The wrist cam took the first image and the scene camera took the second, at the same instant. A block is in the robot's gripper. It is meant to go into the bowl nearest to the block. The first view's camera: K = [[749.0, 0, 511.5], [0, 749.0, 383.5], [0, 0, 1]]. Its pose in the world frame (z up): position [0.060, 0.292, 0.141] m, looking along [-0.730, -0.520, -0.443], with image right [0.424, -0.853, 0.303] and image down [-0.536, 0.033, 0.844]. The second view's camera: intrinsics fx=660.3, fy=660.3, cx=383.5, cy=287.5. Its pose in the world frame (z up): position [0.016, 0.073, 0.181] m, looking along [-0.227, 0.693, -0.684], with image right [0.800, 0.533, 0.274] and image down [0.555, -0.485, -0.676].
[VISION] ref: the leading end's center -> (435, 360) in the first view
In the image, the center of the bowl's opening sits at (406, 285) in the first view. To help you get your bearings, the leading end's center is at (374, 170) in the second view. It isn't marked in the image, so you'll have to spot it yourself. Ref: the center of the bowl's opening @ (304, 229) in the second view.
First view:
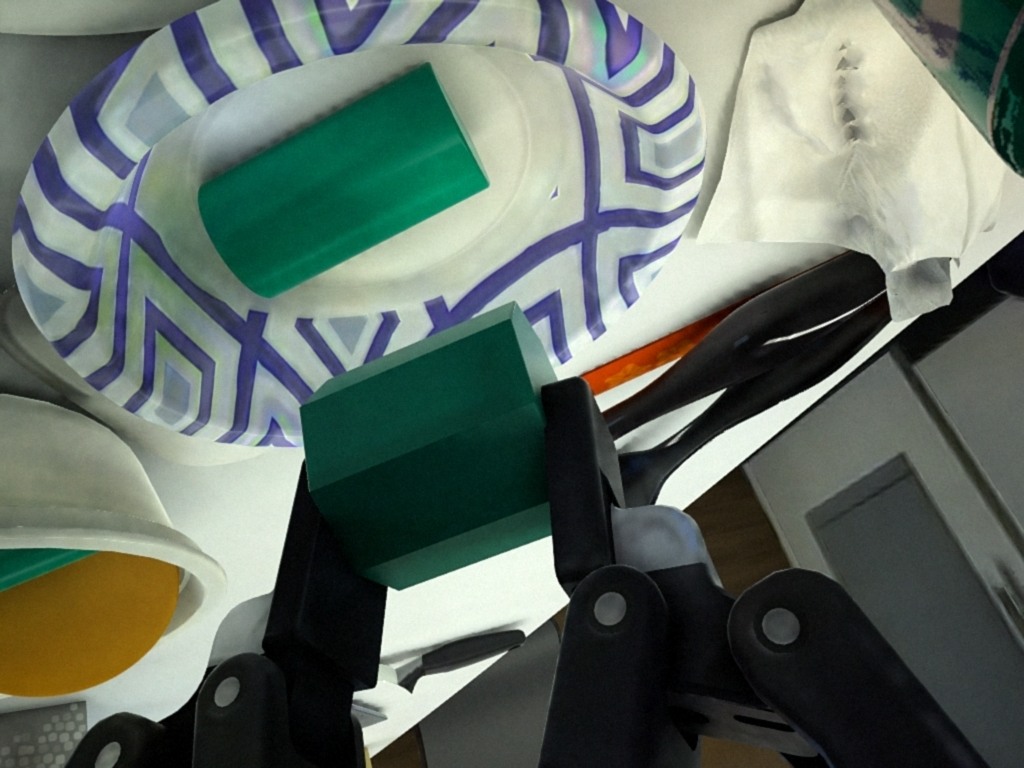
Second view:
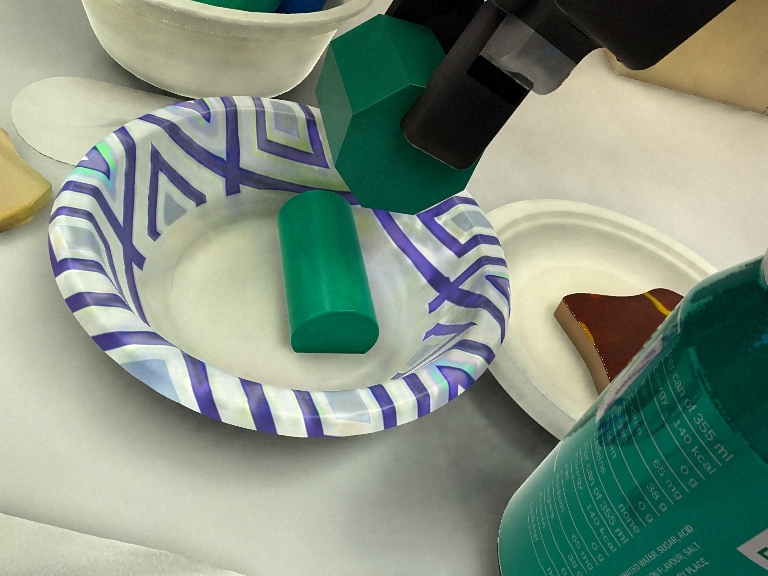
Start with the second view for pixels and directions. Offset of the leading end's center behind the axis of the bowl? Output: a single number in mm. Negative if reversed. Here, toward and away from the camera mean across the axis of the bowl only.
-0.3
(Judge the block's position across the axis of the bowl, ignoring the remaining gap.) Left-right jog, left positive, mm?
16.1 mm
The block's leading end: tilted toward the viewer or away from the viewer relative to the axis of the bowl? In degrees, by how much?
3° toward
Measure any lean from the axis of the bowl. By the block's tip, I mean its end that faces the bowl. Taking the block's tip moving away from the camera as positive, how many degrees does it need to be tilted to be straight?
3°
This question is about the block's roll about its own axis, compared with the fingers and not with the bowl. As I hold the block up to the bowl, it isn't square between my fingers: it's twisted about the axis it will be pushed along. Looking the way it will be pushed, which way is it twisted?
Clockwise
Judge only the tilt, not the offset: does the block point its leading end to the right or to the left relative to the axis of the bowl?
Left
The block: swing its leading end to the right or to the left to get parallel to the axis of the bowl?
Right
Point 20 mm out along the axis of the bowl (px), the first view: (428, 355)
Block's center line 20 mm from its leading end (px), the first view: (456, 449)
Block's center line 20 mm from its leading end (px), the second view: (397, 113)
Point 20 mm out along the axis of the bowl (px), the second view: (316, 182)
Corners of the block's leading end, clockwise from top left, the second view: (334, 128), (389, 139), (418, 216), (356, 207)
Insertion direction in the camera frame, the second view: [-0.27, 0.68, 0.68]
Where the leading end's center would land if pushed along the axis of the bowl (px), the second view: (350, 243)
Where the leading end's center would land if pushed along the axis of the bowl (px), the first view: (398, 241)
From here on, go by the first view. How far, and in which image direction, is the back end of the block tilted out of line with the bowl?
3° to the left
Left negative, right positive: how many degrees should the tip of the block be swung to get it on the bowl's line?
-3°
